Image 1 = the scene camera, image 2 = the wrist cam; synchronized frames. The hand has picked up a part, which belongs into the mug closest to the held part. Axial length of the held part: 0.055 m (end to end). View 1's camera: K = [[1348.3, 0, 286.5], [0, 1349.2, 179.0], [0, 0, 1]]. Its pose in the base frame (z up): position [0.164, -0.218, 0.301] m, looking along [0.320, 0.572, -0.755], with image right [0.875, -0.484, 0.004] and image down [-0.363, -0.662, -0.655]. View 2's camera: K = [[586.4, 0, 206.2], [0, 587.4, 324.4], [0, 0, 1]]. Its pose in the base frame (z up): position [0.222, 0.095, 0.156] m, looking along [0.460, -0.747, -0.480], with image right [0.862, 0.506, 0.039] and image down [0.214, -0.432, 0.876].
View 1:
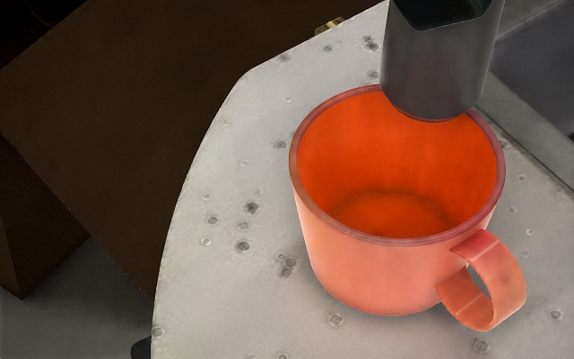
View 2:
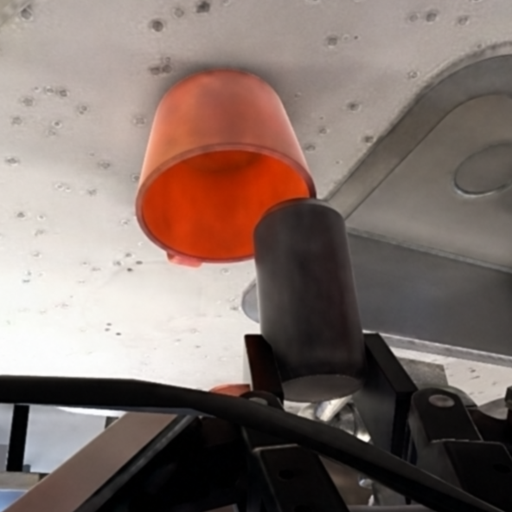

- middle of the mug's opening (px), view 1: (397, 159)
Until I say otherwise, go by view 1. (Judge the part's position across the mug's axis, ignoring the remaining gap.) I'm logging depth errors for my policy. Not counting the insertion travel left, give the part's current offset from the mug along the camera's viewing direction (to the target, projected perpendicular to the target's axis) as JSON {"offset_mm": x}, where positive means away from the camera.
{"offset_mm": 20.9}
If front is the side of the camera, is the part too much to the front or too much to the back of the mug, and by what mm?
Too much to the back, 20.9 mm.
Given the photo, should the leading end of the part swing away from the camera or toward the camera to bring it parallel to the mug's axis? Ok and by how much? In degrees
toward, 2°
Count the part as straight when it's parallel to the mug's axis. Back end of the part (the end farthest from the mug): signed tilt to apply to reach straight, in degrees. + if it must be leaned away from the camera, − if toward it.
2°
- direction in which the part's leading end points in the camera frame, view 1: [-0.06, 0.62, 0.78]
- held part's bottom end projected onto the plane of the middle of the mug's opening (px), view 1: (426, 105)
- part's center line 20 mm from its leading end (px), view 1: (439, 37)
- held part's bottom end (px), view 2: (297, 220)
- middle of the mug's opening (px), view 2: (226, 212)
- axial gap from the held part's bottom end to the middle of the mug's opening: 5.9 mm
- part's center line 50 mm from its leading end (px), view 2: (315, 373)
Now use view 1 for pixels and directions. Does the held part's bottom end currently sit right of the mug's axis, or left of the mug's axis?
right
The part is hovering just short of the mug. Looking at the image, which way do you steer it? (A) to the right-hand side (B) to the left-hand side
B
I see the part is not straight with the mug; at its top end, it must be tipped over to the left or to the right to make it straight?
It must be tipped to the left.
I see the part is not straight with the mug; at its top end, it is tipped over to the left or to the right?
It is tipped to the right.
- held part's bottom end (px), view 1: (428, 89)
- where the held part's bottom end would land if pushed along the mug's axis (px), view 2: (295, 205)
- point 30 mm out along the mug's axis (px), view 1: (405, 78)
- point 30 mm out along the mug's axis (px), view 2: (231, 293)
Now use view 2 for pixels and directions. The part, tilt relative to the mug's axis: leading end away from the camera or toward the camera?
toward
